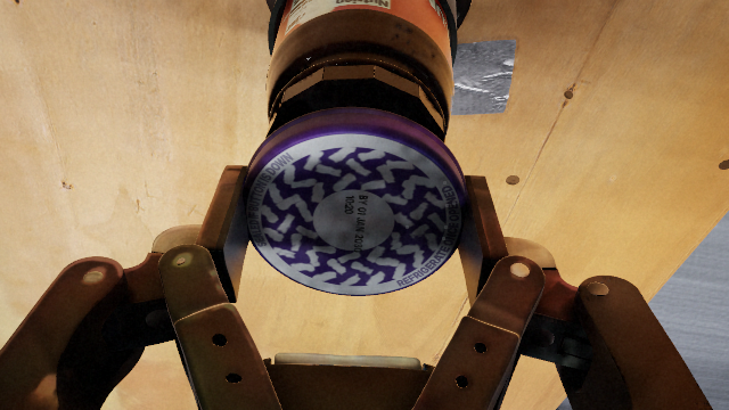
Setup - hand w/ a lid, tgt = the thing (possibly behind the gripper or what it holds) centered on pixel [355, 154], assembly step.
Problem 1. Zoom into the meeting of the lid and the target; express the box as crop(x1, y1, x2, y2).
crop(270, 0, 580, 310)
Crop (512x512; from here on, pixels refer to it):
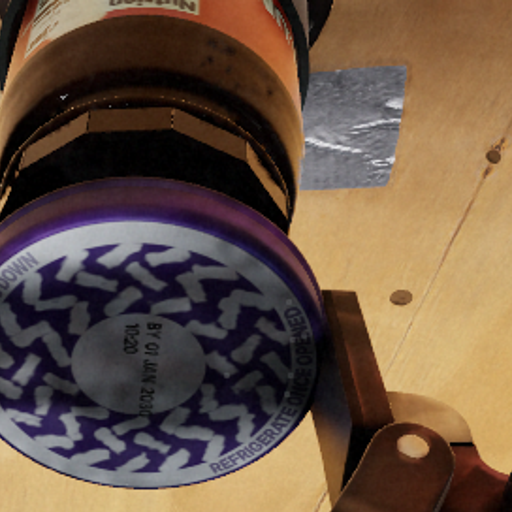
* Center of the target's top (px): (140, 254)
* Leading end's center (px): (140, 334)
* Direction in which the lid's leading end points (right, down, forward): [0.03, -0.65, 0.76]
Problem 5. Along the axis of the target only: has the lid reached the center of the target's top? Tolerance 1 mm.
No
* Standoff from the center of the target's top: 0.0255 m
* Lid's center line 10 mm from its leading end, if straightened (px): (137, 373)
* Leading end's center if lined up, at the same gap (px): (134, 342)
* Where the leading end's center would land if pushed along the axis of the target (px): (146, 246)
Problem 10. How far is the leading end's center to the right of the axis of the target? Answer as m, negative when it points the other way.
0.0010
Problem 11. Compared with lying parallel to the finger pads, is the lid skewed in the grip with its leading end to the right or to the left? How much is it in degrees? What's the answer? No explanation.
Right, 1 deg
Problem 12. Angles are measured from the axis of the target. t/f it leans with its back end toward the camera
true
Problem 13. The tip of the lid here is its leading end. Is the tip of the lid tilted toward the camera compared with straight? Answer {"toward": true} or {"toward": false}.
{"toward": false}
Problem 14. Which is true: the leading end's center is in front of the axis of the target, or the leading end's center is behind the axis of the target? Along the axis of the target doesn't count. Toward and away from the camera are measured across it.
In front
